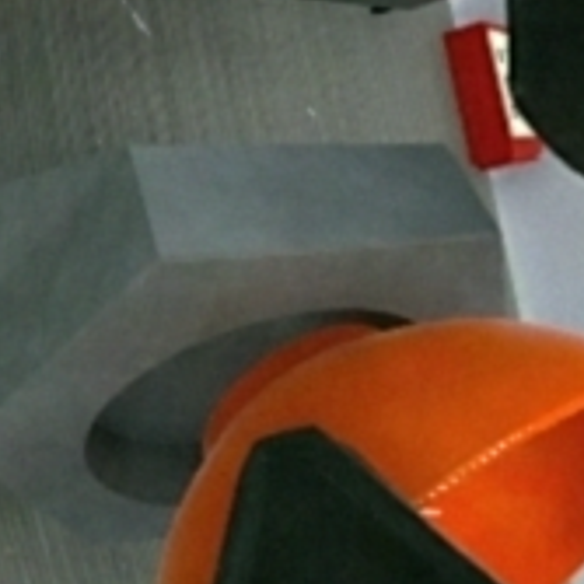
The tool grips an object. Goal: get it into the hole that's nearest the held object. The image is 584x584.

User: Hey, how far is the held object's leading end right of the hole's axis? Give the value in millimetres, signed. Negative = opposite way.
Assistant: 8.4
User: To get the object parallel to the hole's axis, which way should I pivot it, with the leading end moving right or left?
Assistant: Right
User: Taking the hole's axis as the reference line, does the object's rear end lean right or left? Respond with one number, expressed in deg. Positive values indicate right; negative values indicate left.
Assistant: 13
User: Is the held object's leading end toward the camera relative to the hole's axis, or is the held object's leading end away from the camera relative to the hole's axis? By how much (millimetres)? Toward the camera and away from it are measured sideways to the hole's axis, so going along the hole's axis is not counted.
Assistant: Toward, 14.4 mm
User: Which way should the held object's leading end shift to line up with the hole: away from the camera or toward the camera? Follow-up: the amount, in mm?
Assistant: Away, 14.4 mm
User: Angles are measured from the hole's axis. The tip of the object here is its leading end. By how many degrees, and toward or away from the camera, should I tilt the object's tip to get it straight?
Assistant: 5 degrees, toward the camera.
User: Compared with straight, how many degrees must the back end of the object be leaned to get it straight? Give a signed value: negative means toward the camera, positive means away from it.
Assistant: +5°
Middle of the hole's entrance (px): (268, 422)
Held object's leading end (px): (301, 406)
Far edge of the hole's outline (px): (295, 486)
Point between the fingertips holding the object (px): (349, 445)
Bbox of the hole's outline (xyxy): [84, 309, 437, 506]
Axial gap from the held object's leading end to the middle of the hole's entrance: 6.2 mm
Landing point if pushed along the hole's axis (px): (292, 383)
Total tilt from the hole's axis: 14 deg
